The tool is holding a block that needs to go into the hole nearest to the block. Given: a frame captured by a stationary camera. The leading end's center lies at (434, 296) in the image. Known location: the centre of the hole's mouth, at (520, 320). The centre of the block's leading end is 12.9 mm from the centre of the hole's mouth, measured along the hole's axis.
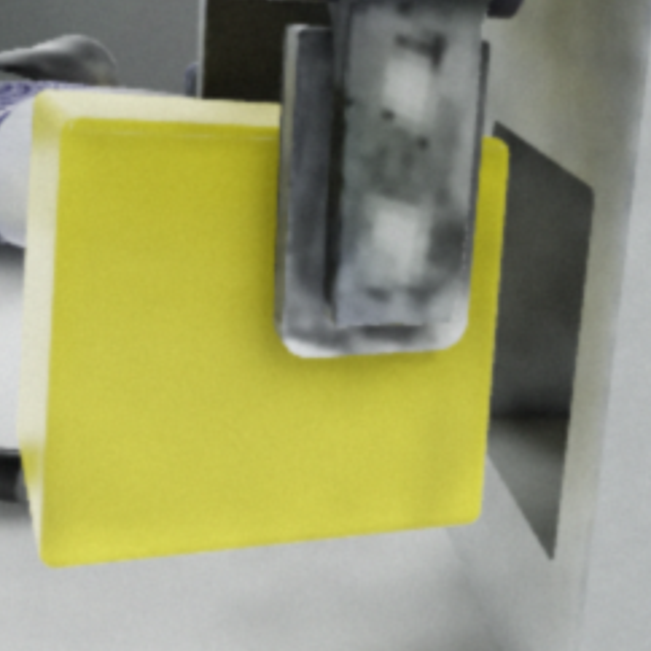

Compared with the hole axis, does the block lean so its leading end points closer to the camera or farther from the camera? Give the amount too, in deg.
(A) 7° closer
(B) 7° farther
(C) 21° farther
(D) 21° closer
B

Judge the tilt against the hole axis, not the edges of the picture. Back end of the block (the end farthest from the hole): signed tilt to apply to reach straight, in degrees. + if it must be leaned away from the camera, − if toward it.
7°

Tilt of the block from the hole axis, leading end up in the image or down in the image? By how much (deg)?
1° up

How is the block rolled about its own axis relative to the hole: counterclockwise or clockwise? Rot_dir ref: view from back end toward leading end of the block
Counterclockwise

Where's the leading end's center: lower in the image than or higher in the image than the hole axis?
Higher

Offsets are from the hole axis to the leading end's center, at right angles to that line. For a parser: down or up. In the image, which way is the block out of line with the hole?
up

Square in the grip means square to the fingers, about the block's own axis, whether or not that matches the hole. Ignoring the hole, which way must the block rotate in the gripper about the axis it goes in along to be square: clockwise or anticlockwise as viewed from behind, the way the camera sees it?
clockwise

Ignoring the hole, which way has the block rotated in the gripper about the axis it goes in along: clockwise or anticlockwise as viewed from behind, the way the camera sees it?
anticlockwise
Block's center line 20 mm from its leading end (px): (288, 298)
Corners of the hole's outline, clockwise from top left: (493, 118), (595, 190), (553, 565), (464, 417)
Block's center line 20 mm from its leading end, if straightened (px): (285, 296)
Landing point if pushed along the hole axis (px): (523, 297)
